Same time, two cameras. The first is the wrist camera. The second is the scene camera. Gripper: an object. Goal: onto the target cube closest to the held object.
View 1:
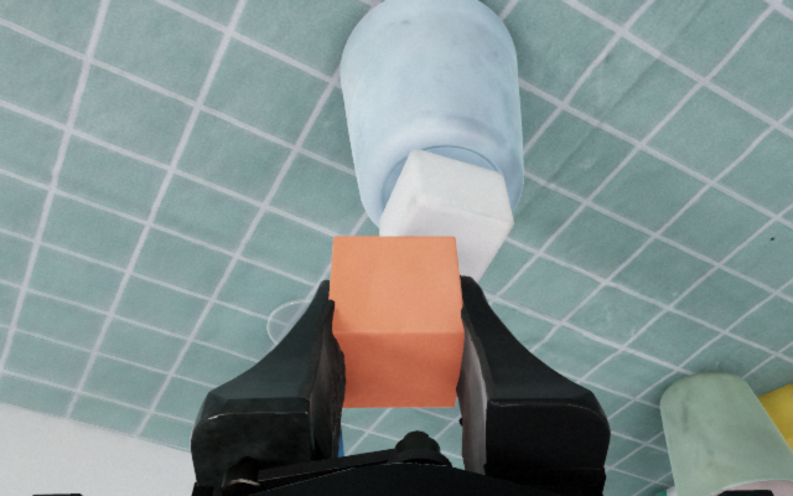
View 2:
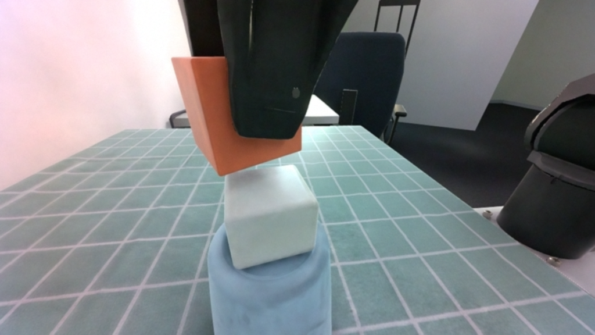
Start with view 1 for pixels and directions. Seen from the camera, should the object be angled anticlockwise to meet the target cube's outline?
No
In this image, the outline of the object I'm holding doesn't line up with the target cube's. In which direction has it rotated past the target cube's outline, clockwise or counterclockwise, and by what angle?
Counterclockwise, 19°.
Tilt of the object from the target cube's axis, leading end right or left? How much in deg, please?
right, 1°
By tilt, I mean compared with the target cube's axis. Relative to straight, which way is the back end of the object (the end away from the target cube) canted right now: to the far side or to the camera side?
Far side
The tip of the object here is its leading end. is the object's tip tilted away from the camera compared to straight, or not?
no
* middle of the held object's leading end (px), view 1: [393, 276]
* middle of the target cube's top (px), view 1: [445, 250]
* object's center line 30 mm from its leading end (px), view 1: [395, 357]
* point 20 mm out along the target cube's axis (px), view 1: [451, 297]
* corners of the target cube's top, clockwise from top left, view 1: [416, 198], [516, 225], [471, 296], [379, 274]
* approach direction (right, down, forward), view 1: [-0.02, -0.68, 0.73]
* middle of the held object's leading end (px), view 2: [247, 147]
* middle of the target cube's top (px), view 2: [267, 185]
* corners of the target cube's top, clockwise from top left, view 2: [225, 171], [294, 162], [320, 202], [224, 221]
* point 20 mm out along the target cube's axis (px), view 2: [264, 139]
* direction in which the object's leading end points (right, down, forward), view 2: [0.00, 0.87, 0.50]
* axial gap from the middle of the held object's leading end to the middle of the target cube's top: 10.8 mm
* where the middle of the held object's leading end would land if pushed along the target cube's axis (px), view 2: [249, 168]
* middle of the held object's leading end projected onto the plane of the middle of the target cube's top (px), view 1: [393, 252]
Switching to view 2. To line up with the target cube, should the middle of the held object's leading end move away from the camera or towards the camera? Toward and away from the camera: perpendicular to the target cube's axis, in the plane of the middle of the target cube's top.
towards
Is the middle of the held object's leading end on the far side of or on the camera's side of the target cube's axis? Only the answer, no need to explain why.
far side
